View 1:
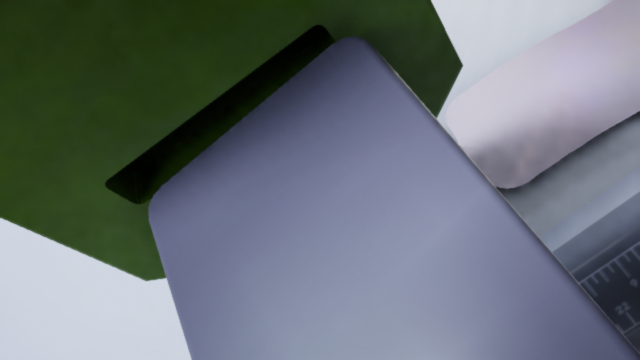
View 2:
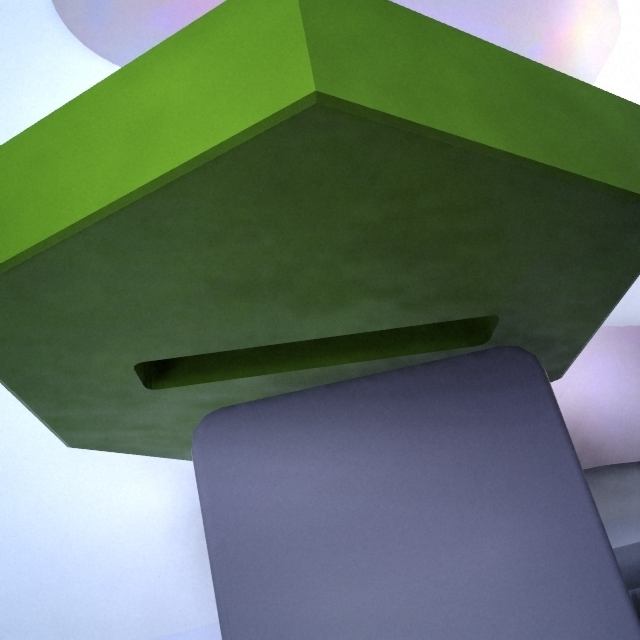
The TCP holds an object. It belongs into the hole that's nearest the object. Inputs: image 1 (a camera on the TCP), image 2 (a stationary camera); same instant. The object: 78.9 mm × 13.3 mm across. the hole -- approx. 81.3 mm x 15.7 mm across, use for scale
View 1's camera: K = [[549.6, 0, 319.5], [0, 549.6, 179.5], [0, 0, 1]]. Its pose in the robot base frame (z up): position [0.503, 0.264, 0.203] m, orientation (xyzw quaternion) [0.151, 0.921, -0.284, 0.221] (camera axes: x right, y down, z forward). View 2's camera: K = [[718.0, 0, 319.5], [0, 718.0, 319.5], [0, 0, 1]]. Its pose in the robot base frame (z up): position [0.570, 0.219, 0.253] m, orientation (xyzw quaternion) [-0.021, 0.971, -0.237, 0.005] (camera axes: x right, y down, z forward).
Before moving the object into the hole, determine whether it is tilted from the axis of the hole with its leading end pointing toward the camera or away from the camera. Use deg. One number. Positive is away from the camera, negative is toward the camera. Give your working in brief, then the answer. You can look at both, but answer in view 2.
If it were straight, the object would be seen about 68° from end-on
It's seen about 73° from end-on
Its back end leans 73 - 68 = 5° away from the camera, so its leading end points toward the camera
=> -5

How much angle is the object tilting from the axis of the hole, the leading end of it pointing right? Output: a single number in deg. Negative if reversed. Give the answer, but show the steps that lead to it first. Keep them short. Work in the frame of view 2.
Leading end at [361, 382]
30 mm back along its center line: [397, 515]
If it were straight, that would be at [386, 515]
The difference has a component of 10.9 px right
At about 4.82 px/mm, that's 10.9 / 4.82 = 2.3 mm
Its back end leans asin(2.3 / 30) = 4° that way, so its leading end points left
=> -4

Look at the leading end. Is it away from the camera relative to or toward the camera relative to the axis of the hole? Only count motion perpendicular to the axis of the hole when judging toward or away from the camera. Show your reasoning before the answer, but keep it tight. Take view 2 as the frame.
View 2: leading end at [361, 382], hole at [319, 353]
View 1: leading end at [254, 125], hole at [221, 122]
Let g be the gap along the axis, d the offset away from view 2's camera, and s the offset to the right in view 2
s ≈ 8.3 mm
In view 2 it looks 7.9 mm out along the axis: 0.91 g + 0.41 d - 0.01 s = 7.9
In view 1 it looks 8.6 mm across the axis (right is positive): 0.52 d + 0.86 s = 8.6
Solving: g = 7.5 mm, d = 2.8 mm
=> away

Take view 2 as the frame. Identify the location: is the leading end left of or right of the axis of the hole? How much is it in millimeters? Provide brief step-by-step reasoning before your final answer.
Leading end at [361, 382], hole at [319, 353]
Gap along the axis ≈ 7.4 mm
Pushed straight in, it lands at [356, 352]
Its miss has a component of 36.3 px right
Scale that way ≈ 4.38 px/mm
Offset = 36.3 / 4.38 = 8.3 mm
=> 8.3 mm right
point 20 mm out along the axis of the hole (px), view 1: [236, 168]
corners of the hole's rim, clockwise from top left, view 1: [100, 184], [320, 21], [347, 57], [139, 206]
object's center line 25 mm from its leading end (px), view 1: [287, 186]
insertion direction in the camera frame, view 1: [-0.31, -0.70, 0.64]
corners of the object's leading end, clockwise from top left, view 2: [200, 409], [520, 338], [506, 358], [208, 424]
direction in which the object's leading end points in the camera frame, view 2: [-0.23, -0.90, 0.38]
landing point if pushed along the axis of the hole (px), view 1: [248, 109]

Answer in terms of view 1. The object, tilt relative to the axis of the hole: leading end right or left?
left

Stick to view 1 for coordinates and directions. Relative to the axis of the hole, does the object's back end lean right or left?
right
